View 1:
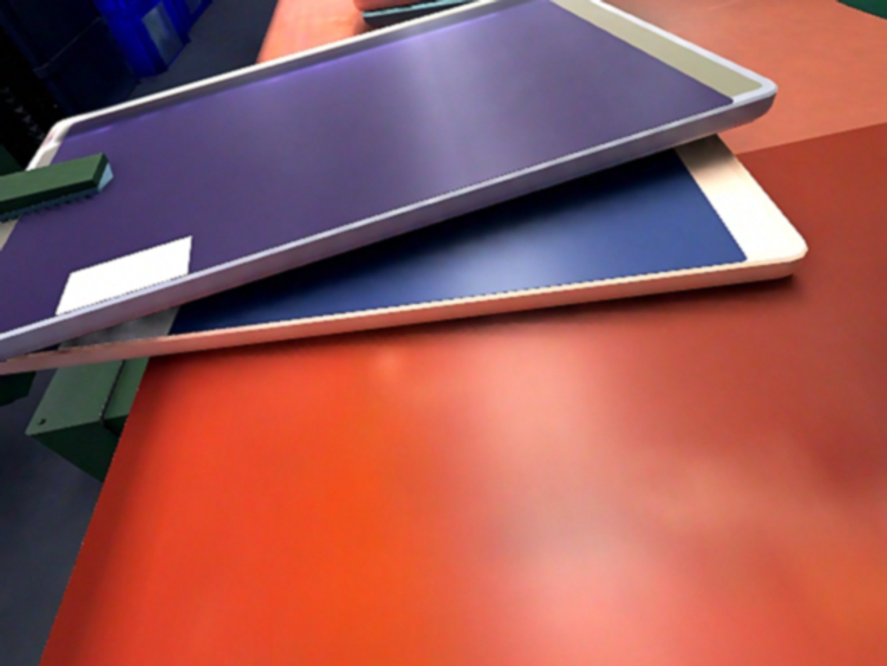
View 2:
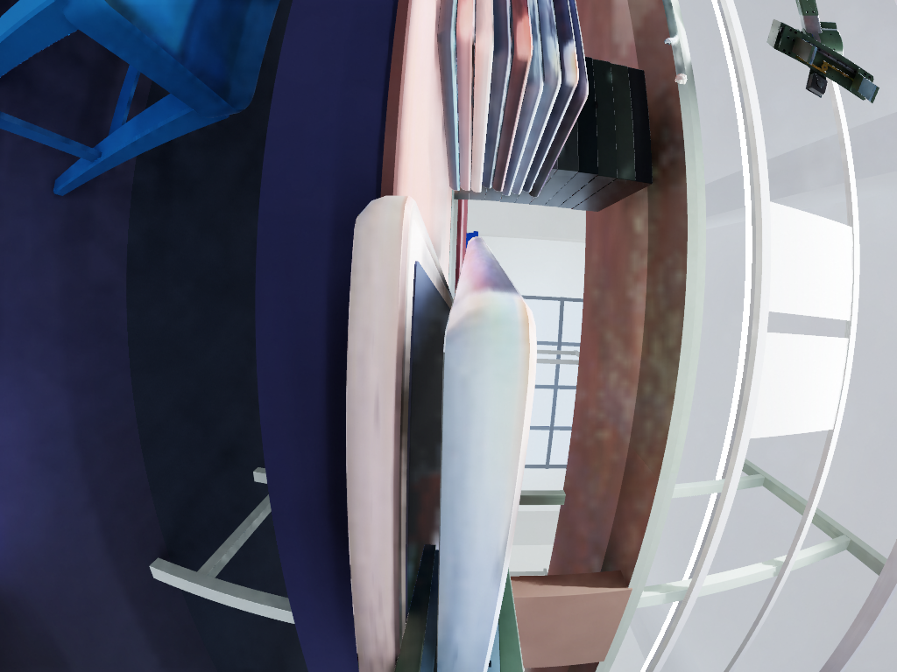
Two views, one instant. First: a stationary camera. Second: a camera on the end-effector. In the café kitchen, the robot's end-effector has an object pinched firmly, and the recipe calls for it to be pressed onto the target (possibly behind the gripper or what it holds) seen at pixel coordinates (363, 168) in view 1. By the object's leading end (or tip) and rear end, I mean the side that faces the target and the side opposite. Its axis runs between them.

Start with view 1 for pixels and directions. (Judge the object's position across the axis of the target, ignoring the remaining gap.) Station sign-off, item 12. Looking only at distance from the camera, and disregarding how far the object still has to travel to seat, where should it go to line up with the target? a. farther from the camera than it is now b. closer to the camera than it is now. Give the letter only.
b
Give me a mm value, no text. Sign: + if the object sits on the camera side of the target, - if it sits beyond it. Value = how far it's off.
-18
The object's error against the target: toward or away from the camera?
Away
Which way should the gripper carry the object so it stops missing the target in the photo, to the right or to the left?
It should carry it to the right.
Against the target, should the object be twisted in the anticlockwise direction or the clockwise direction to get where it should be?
clockwise
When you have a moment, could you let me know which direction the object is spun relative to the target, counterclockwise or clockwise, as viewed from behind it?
Counterclockwise
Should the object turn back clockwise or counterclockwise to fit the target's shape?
clockwise
